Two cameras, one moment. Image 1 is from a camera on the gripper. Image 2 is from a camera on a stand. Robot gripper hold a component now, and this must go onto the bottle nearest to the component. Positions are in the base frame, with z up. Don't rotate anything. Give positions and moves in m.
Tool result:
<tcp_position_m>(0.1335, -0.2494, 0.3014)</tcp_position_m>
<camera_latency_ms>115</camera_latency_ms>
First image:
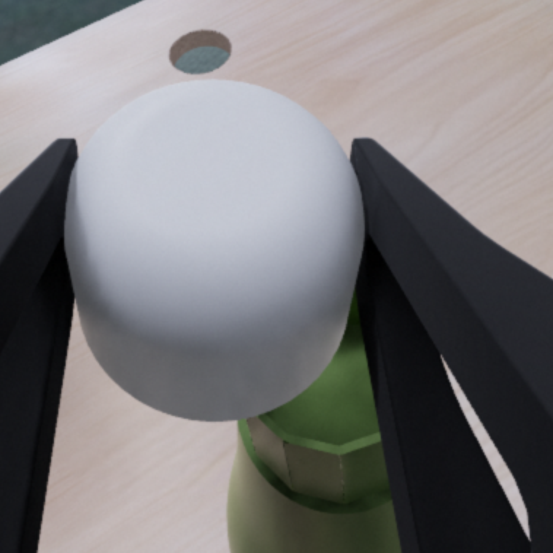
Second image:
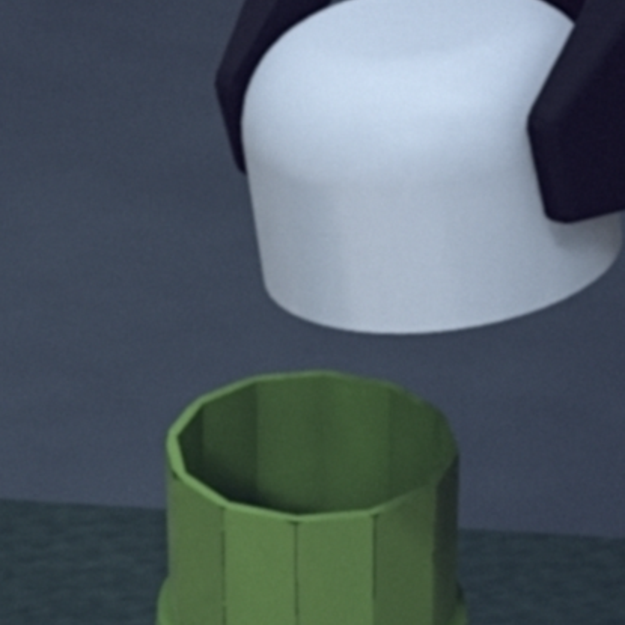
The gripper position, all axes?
(0.1335, -0.2494, 0.3014)
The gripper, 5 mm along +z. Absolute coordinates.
(0.1335, -0.2494, 0.3064)
